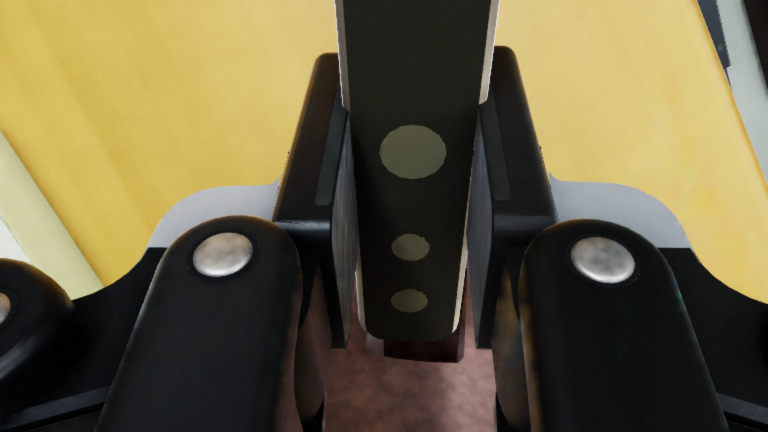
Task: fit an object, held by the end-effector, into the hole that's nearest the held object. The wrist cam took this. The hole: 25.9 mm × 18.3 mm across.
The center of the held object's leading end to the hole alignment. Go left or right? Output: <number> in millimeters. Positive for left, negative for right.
-2.1
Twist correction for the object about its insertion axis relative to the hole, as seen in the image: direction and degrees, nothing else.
clockwise 5.2°
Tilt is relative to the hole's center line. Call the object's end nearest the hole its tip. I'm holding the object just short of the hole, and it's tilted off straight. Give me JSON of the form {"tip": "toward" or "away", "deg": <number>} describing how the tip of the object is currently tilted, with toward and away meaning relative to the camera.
{"tip": "away", "deg": 6.2}
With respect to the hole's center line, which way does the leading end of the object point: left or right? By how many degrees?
0.2 deg right
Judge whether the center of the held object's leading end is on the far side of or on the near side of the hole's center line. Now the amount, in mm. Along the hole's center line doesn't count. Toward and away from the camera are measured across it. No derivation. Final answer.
0.3 mm to the far side
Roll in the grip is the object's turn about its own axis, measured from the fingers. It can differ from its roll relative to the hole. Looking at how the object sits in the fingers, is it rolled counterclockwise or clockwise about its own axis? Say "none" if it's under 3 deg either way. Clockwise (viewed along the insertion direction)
none
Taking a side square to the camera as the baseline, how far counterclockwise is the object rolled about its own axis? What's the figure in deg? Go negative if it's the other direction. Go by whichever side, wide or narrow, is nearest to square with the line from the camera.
0.2
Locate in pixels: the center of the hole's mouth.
(419, 307)
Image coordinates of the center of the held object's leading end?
(409, 290)
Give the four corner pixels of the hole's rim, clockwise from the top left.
(382, 260), (467, 267), (463, 365), (362, 354)
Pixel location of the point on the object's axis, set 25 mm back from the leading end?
(411, 194)
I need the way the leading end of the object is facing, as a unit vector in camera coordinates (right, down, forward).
[0.02, 0.72, 0.69]
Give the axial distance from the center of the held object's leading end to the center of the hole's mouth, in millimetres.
4.4
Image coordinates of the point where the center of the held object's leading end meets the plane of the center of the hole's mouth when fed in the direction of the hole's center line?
(408, 306)
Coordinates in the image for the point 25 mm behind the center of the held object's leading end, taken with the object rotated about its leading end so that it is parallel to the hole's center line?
(412, 184)
